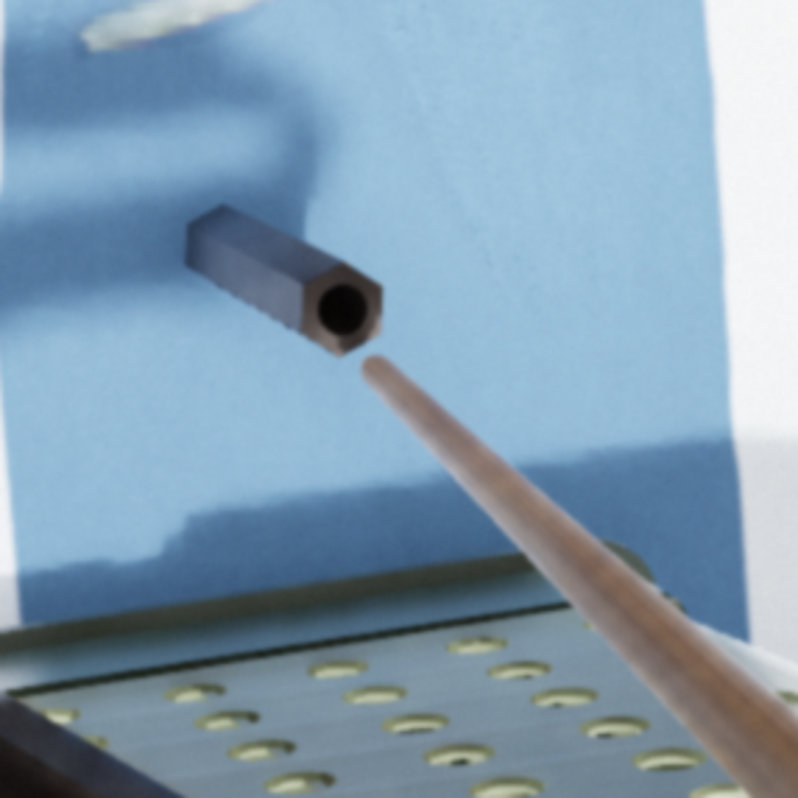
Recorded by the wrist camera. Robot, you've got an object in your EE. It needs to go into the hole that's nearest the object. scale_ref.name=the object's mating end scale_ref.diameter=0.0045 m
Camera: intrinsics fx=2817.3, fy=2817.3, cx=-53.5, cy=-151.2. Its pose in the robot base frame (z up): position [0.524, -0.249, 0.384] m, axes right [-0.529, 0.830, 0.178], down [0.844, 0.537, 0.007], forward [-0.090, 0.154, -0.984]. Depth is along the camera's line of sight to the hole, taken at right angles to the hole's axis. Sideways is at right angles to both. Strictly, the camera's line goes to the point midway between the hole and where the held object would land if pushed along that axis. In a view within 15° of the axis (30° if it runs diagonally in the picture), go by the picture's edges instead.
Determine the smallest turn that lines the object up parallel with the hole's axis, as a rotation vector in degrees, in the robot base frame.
[-5, -4, 0]
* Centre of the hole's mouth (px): (342, 309)
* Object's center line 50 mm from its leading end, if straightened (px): (535, 460)
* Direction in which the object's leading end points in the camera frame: [-0.06, -0.02, 1.00]

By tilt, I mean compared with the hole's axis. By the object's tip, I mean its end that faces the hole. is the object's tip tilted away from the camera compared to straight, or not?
yes

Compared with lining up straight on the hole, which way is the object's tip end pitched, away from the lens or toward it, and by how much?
Away from the lens, 5°

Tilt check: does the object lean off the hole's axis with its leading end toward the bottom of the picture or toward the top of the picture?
Up

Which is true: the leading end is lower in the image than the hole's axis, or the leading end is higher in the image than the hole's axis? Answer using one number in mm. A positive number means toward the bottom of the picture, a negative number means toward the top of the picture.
4

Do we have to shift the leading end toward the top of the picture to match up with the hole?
Yes

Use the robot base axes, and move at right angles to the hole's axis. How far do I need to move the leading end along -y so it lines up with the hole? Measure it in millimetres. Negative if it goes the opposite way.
2

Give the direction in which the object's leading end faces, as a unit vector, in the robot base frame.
[-0.08, 0.09, -0.99]
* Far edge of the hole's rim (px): (364, 321)
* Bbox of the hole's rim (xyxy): [317, 284, 367, 335]
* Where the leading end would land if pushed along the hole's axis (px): (337, 346)
